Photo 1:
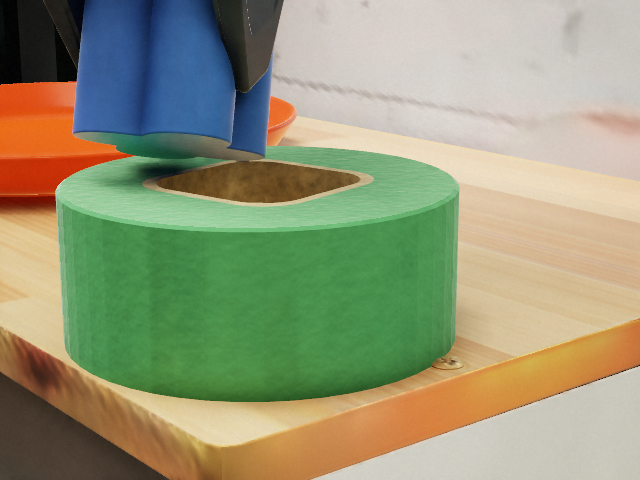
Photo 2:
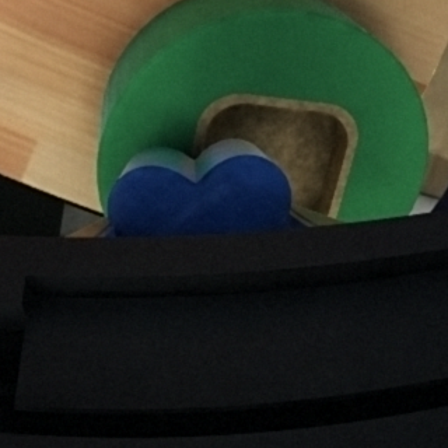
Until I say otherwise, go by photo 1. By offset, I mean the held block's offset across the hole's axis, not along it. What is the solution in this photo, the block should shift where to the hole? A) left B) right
B
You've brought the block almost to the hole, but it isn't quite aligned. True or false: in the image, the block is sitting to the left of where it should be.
True
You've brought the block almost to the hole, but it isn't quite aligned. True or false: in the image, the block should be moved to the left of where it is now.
False
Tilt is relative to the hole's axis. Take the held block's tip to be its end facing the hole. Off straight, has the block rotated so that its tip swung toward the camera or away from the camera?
Toward the camera
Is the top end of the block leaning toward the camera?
No
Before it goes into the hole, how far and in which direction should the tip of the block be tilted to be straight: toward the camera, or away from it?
19° away from the camera
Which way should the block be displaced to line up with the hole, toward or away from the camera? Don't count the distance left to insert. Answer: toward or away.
toward
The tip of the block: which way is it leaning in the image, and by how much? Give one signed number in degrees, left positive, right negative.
6°
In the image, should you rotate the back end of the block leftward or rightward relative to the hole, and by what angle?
Leftward, 6°
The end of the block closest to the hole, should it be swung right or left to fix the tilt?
It should be swung right.
